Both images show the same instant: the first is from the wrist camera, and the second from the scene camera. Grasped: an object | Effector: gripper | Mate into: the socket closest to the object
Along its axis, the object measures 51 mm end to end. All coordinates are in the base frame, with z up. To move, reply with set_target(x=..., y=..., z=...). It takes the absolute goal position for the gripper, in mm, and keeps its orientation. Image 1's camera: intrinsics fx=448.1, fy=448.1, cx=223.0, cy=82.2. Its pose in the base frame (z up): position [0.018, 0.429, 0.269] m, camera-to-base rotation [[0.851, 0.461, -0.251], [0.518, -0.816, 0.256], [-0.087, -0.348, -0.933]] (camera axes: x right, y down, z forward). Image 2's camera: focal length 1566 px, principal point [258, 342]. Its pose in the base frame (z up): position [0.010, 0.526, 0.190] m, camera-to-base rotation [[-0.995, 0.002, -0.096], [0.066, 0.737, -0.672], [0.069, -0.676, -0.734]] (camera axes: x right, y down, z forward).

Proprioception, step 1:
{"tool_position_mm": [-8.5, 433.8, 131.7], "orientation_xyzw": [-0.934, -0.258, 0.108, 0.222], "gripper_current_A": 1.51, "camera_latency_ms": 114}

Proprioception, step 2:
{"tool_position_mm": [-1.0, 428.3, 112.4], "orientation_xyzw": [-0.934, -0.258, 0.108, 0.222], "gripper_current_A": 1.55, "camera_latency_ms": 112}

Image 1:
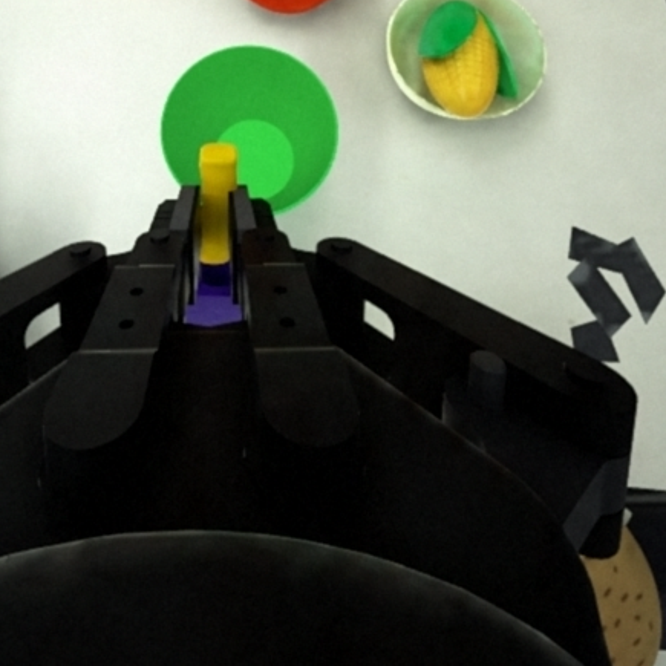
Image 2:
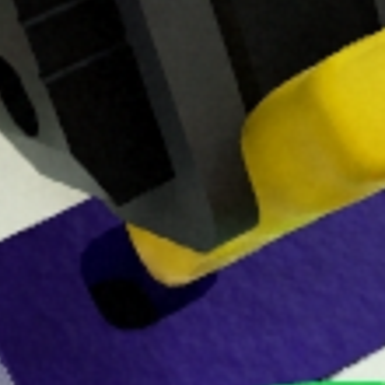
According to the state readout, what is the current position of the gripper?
[-1.0, 428.3, 112.4]
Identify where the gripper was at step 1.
[-8.5, 433.8, 131.7]
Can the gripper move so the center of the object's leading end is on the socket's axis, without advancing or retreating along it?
set_target(x=0.3, y=429.0, z=112.2)
